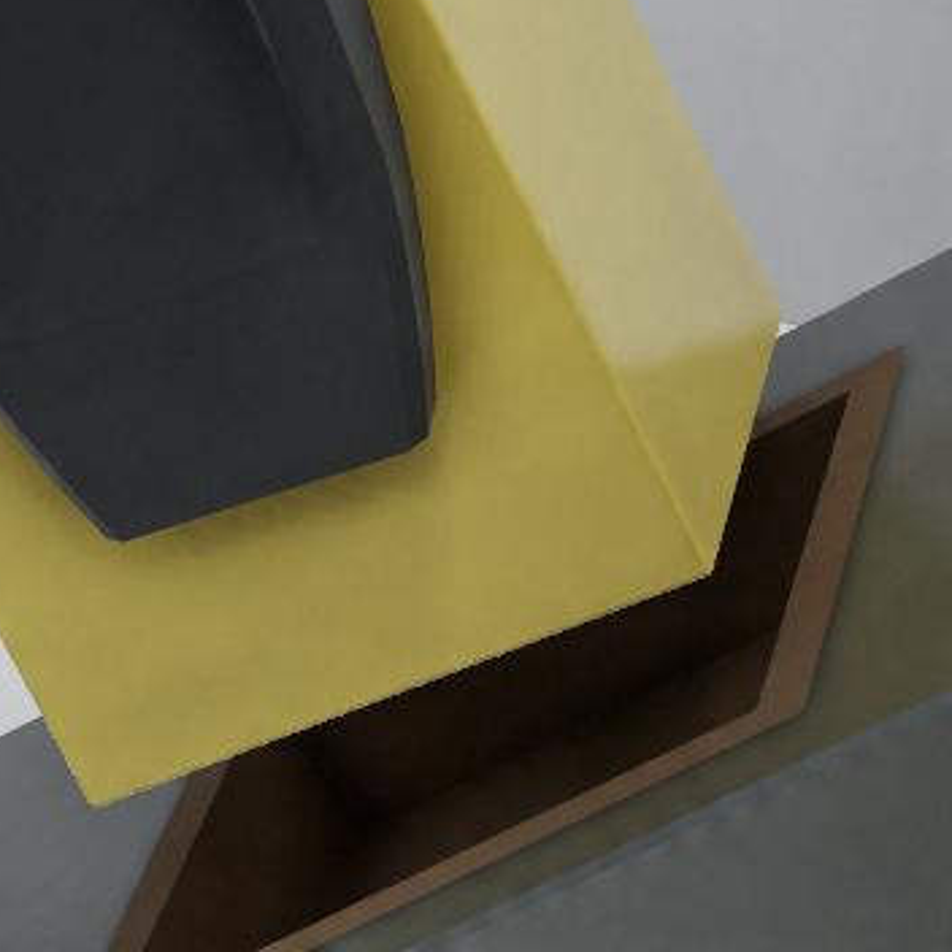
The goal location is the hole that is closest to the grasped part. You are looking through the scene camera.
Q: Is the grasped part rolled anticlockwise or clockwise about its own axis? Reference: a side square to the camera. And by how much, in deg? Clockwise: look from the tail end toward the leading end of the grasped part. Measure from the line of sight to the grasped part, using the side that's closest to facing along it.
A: 19° clockwise
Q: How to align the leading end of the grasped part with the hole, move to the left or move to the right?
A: Left
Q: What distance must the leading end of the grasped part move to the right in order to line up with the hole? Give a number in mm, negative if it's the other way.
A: -2.7
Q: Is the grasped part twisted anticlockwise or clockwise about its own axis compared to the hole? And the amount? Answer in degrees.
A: 2° anticlockwise
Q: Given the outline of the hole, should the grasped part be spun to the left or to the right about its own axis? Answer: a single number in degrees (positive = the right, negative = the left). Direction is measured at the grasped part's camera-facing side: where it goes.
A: -2
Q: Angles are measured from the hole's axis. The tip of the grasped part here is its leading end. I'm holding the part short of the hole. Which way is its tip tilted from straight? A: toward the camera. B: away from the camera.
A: B
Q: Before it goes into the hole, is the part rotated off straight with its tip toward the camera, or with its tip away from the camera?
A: It's rotated with its tip away from the camera.
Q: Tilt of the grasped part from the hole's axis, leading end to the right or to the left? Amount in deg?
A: 6° left
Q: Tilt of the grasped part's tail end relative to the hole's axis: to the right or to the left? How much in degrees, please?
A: 6° right
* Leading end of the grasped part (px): (449,554)
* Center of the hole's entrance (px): (491,697)
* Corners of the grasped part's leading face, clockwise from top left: (220,536), (786,313), (714,575), (91,811)
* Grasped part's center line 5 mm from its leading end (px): (413,484)
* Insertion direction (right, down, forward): [0.55, 0.81, 0.21]
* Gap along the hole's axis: 8.5 mm
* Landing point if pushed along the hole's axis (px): (524,667)
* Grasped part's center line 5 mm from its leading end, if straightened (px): (405,488)
